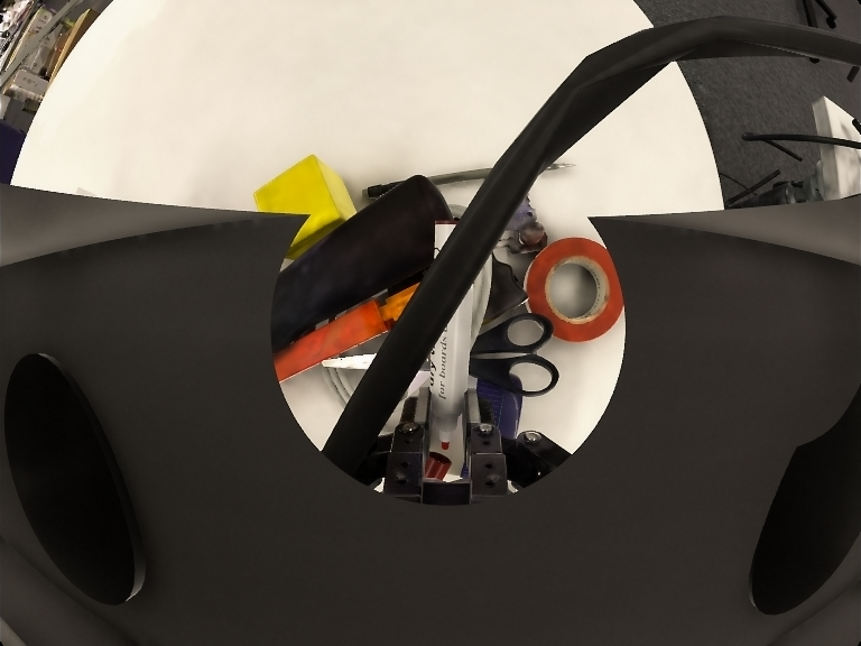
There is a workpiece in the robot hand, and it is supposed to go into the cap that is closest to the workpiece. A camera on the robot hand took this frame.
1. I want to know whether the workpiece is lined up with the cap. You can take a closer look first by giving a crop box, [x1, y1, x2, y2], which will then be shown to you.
[390, 380, 510, 500]
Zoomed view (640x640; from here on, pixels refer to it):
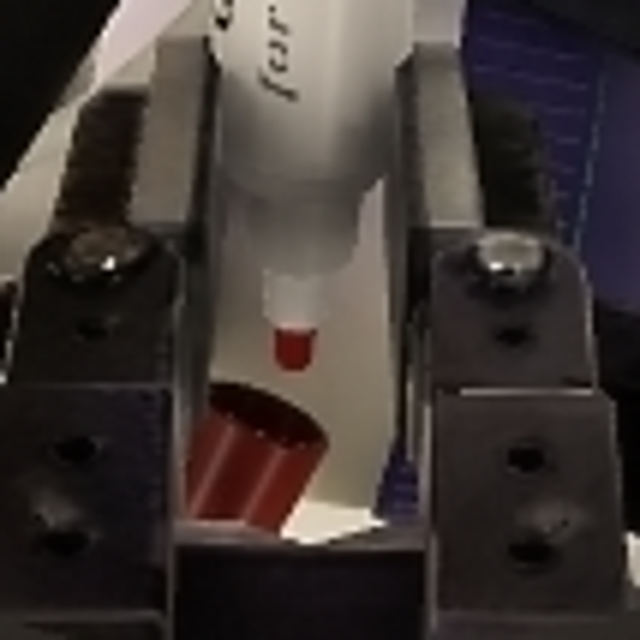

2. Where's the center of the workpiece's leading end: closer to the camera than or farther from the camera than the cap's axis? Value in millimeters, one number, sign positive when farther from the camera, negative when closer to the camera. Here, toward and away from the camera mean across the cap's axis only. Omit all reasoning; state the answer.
-1.9

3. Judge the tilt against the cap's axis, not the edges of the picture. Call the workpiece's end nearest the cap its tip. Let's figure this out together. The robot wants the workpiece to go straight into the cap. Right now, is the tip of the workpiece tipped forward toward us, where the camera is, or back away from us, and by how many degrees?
Back away from us, 18 degrees.

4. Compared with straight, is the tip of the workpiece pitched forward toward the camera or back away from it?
The tip is pitched back away from the camera.
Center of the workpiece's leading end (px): (292, 367)
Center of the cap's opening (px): (266, 413)
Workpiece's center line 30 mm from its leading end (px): (307, 106)
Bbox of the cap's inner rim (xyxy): [211, 383, 321, 444]
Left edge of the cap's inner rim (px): (212, 388)
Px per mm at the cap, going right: 9.6
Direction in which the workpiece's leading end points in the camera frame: [-0.03, 0.97, 0.23]
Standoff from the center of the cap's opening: 6.5 mm
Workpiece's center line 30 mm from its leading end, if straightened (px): (415, 107)
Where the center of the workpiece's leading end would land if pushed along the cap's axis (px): (267, 420)
